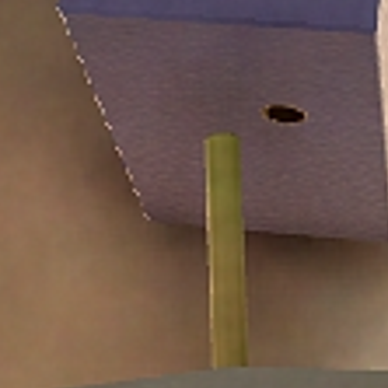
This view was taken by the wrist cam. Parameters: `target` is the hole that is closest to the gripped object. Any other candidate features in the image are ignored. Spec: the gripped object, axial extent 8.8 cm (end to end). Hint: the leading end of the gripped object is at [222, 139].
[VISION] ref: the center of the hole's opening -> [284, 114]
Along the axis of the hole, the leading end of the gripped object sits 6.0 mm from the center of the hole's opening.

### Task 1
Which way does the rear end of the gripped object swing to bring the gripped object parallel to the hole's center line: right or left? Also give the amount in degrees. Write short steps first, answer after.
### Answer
Leading end at [222, 139]
20 mm back along its center line: [226, 317]
If it were straight, that would be at [197, 315]
The difference has a component of 29.7 px right
At about 9.62 px/mm, that's 29.7 / 9.62 = 3.1 mm
Its rear end leans asin(3.1 / 20) = 9° that way, so its leading end points left
Final answer: Left, 9°
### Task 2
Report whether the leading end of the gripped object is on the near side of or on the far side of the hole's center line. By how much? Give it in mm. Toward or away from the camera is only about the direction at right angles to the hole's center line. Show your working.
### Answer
Leading end at [222, 139], hole at [284, 114]
Gap along the axis ≈ 6.0 mm
Pushed straight in, it lands at [229, 90]
Its miss has a component of 16.6 px to the near side
Scale that way ≈ 3.64 px/mm
Offset = 16.6 / 3.64 = 4.6 mm
Final answer: Near side, 4.6 mm
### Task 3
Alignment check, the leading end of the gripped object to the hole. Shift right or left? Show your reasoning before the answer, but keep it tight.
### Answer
Leading end at [222, 139], hole at [284, 114]
Gap along the axis ≈ 6.0 mm
Pushed straight in, it lands at [229, 90]
Its miss has a component of 57.0 px left
Scale that way ≈ 8.92 px/mm
Offset = 57.0 / 8.92 = 6.4 mm
Final answer: Right
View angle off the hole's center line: 66°
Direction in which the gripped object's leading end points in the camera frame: [-0.01, -0.88, 0.47]
